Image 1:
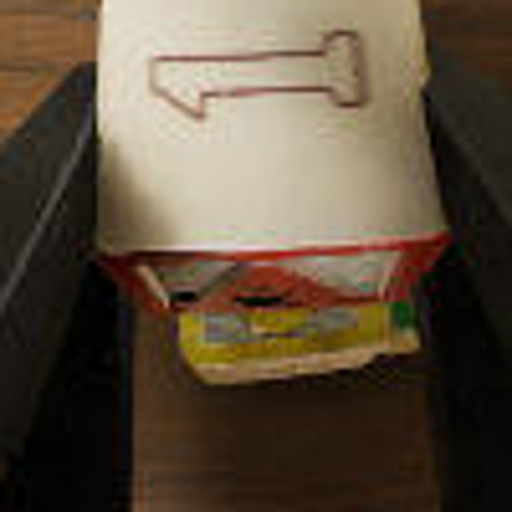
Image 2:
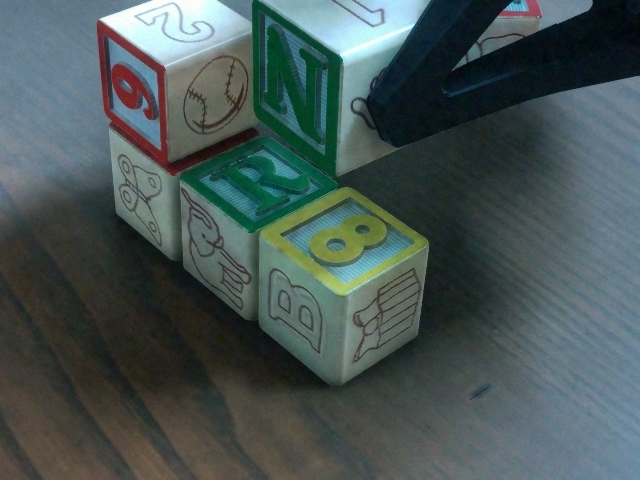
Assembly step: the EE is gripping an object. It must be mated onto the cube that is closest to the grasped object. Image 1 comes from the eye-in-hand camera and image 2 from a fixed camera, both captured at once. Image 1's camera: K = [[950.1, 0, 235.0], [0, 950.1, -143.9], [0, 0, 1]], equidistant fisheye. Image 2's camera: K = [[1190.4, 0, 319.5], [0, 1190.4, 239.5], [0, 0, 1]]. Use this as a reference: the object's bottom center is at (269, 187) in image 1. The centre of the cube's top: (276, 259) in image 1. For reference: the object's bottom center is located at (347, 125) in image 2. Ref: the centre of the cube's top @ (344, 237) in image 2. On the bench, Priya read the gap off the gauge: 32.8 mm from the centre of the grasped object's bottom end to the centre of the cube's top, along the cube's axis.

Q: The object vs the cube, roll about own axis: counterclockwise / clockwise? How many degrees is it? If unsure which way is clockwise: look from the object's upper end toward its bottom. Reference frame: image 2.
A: 4 degrees clockwise
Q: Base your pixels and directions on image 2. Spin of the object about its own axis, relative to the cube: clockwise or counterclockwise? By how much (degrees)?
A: 4 degrees clockwise
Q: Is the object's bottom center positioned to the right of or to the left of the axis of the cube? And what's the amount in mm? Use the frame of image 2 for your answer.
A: 1.1 mm left
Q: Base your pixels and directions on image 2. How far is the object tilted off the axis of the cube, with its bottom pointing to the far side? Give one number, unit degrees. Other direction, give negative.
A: 1
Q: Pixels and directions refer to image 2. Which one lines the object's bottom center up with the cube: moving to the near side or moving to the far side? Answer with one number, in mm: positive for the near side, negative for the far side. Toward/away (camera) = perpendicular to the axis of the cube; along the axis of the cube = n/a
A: -1.3
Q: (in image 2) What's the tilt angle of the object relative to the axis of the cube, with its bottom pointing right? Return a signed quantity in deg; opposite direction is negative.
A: 1
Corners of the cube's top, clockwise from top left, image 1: (164, 174), (361, 149), (395, 343), (182, 371)
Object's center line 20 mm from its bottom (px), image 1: (265, 125)
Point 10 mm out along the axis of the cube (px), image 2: (346, 204)
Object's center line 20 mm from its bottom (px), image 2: (351, 45)
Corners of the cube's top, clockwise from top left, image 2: (254, 231), (347, 183), (435, 242), (341, 298)
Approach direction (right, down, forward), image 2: [-0.04, 0.77, 0.64]
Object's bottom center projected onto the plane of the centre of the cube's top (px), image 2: (339, 240)
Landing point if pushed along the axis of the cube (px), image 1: (273, 248)
